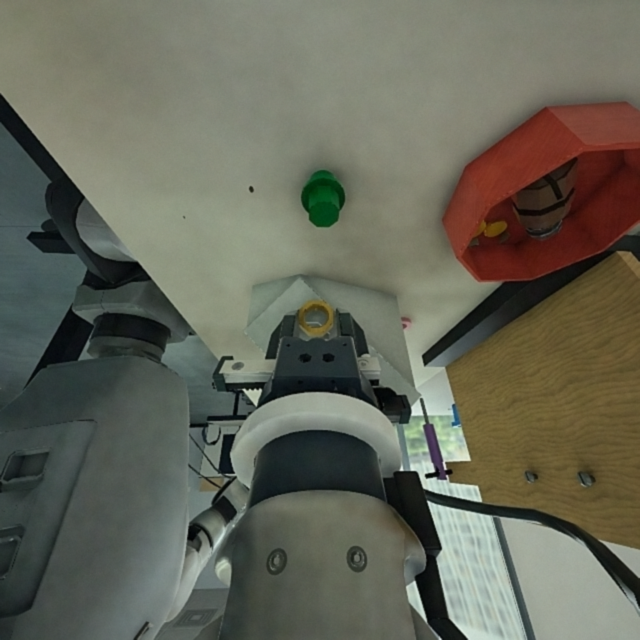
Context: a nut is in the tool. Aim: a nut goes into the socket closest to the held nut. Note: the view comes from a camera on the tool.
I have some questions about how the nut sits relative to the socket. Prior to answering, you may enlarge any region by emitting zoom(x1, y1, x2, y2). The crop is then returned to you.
zoom(270, 270, 420, 420)
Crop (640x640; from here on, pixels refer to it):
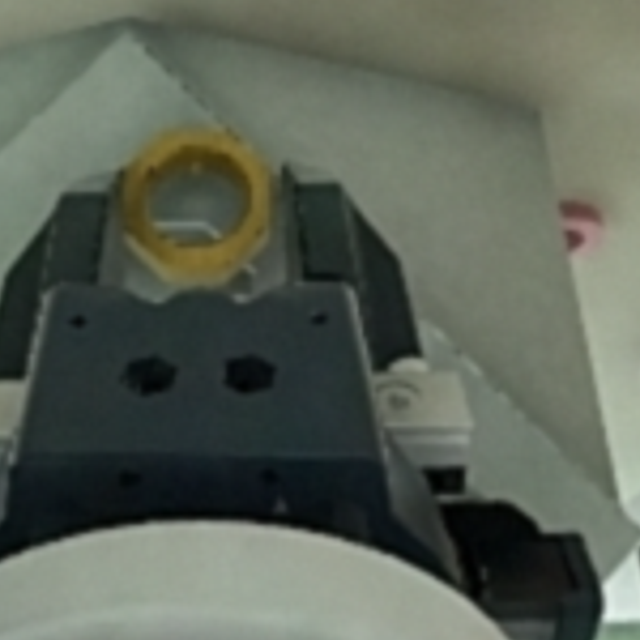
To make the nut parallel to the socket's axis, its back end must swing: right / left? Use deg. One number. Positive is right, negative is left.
+2
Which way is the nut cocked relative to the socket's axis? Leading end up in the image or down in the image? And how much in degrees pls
14° down
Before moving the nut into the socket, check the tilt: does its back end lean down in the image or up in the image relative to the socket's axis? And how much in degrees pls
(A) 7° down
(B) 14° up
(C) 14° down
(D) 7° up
B
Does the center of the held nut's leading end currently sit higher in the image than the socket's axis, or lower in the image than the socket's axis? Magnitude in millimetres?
17 mm higher
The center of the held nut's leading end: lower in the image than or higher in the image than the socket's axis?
higher
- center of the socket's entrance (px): (170, 306)
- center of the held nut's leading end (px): (197, 216)
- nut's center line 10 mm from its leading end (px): (195, 195)
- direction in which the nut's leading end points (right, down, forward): [0.01, 0.39, 0.92]
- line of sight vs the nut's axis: 23°
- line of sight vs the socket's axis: 4°
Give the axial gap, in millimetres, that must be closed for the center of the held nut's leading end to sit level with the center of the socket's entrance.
Can't tell exactly from nearly end-on: probably 0 to 13 mm. A look from the side would settle it.
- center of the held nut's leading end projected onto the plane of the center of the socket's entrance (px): (196, 220)
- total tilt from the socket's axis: 14°
